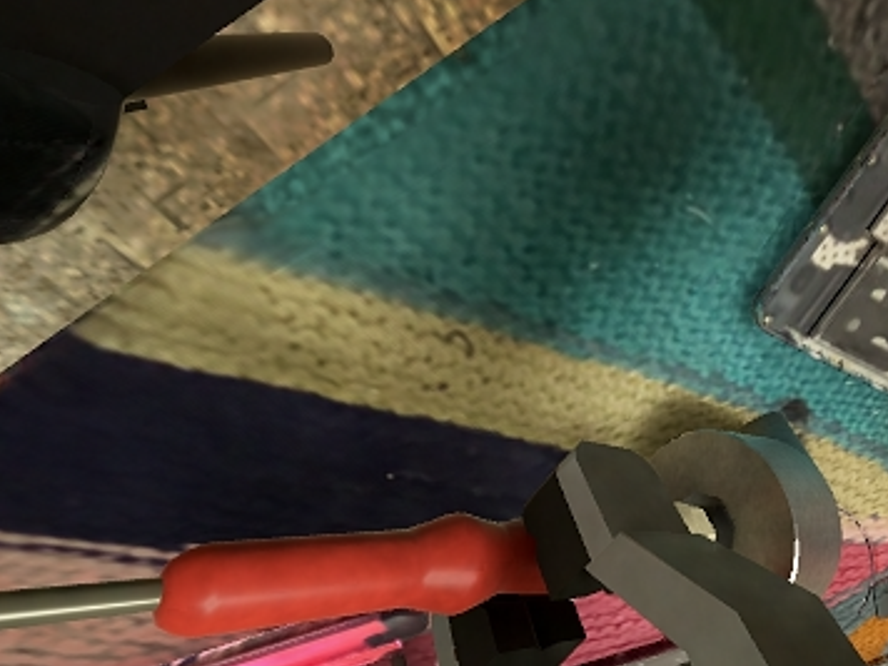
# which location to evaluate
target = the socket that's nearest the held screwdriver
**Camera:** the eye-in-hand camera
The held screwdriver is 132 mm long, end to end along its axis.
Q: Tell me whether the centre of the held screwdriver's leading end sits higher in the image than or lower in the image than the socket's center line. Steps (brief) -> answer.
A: Leading end at (687, 537), socket at (701, 531)
Gap along the axis ≈ 5.8 mm
Pushed straight in, it lands at (701, 535)
Its miss has a component of 4.2 px down in the image
Scale that way ≈ 4.37 px/mm
Offset = 4.2 / 4.37 = 1.0 mm
Answer: Lower

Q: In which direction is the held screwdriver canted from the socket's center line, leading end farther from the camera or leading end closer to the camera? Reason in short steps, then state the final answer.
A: If it were straight, the held screwdriver would be seen about 36° from end-on
It's seen about 34° from end-on
Its tail end leans 36 - 34 = 2° closer to the camera, so its leading end points farther from the camera
Answer: Farther
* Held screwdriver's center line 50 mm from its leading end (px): (511, 556)
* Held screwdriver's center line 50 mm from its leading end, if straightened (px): (502, 561)
